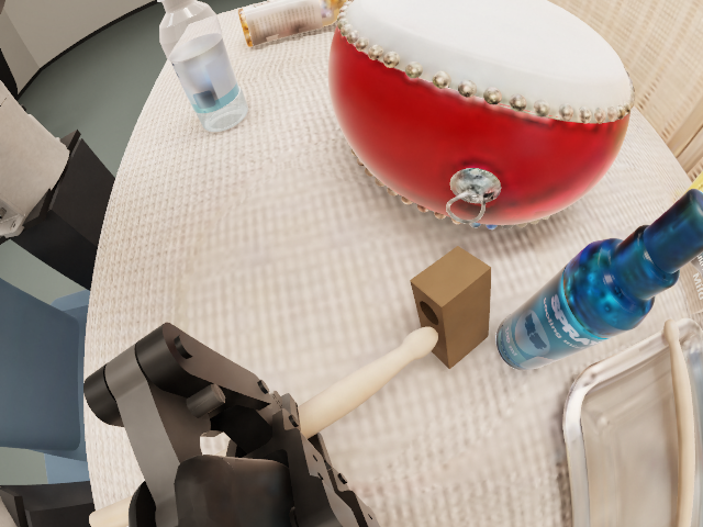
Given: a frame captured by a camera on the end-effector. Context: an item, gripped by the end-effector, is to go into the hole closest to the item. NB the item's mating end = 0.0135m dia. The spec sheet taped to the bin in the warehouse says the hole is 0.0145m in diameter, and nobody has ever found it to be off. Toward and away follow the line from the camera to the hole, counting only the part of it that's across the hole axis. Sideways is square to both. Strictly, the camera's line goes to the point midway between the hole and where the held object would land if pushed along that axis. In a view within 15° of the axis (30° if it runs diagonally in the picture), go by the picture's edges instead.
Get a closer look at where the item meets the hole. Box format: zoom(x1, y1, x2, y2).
zoom(330, 280, 460, 410)
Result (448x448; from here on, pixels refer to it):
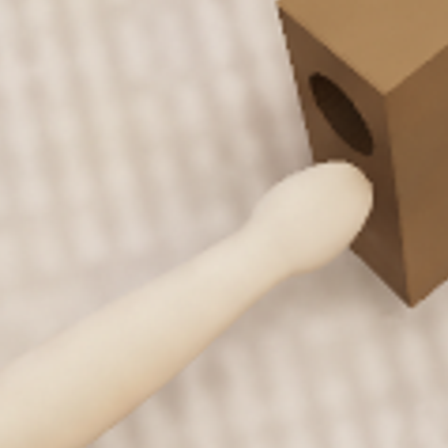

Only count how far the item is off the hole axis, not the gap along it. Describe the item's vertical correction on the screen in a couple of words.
Move it up

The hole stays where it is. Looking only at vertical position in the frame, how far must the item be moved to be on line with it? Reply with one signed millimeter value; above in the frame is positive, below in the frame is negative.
+9 mm

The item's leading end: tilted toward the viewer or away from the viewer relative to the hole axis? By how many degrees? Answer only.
Away, 1 degree
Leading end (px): [362, 177]
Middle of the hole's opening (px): [341, 115]
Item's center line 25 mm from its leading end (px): [225, 281]
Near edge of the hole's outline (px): [353, 103]
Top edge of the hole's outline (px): [311, 75]
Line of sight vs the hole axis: 72 degrees
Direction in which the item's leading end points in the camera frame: [0.82, -0.53, 0.22]
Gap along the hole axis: 3 mm
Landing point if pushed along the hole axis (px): [375, 167]
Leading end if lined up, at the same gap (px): [327, 125]
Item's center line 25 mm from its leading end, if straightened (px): [225, 281]
